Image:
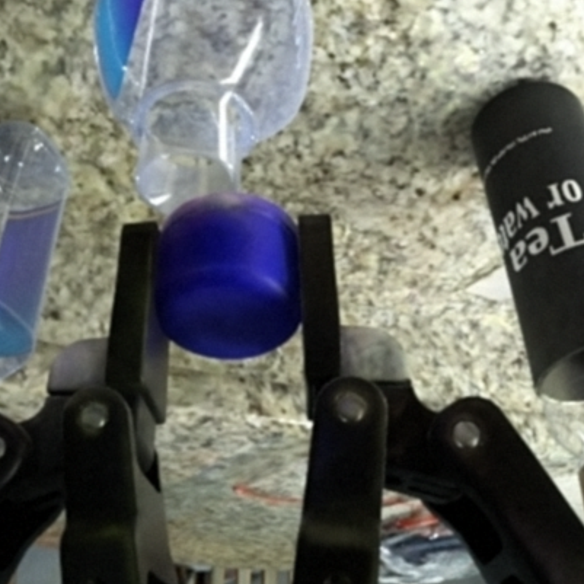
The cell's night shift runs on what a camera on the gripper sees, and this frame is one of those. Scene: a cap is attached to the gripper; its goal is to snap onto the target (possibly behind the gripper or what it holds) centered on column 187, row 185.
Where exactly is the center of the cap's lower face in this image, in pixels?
(230, 244)

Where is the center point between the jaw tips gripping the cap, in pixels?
(229, 244)

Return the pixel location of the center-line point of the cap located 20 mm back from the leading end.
(227, 317)

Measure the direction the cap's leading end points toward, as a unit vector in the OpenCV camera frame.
[-0.03, -0.70, 0.71]

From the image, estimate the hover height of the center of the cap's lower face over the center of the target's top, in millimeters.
18.7 mm

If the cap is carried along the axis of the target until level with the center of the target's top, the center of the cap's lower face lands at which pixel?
(232, 180)

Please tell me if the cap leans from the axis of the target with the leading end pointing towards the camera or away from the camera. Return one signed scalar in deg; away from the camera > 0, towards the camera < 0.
+6

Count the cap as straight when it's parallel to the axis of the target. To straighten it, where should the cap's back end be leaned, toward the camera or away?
It should be leaned away from the camera.

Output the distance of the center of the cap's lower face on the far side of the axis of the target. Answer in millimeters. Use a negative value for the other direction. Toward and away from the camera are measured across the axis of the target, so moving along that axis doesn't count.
-2.7
